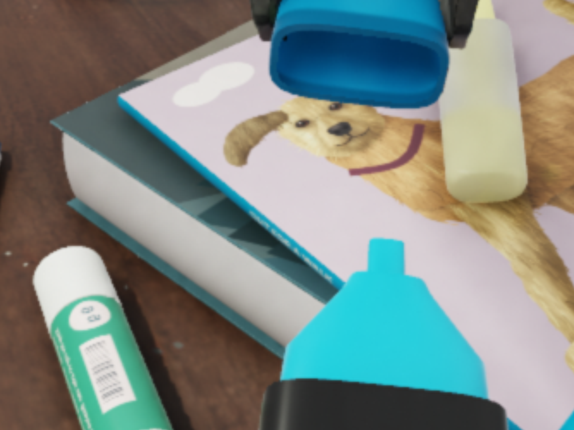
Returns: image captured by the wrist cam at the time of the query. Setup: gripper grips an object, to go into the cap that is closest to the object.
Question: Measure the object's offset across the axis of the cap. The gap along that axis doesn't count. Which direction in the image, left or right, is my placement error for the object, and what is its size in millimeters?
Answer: Right, 4.2 mm
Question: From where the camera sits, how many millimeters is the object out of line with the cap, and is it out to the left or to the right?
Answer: 4.2 mm, to the right
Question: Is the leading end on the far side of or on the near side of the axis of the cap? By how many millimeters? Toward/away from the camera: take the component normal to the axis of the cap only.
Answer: Far side, 7.7 mm
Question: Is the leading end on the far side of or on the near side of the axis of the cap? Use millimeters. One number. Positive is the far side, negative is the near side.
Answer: 7.7
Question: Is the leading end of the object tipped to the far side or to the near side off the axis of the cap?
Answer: Near side
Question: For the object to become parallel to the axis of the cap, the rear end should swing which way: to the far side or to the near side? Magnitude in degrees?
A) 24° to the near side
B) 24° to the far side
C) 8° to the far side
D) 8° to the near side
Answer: D
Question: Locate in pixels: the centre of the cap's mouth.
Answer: (358, 67)
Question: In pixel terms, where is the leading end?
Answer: (386, 239)
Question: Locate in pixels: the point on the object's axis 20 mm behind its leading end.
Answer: (383, 374)
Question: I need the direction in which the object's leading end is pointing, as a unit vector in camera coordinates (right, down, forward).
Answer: [0.03, -0.70, 0.71]
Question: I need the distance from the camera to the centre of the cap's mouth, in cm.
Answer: 14.5 cm
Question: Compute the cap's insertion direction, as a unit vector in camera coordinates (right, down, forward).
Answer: [0.01, -0.60, 0.80]
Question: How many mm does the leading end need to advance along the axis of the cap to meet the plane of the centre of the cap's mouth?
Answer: 29.4 mm
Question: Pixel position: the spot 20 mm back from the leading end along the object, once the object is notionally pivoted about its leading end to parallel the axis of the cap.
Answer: (387, 359)
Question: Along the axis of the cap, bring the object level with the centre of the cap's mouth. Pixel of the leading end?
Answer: (385, 109)
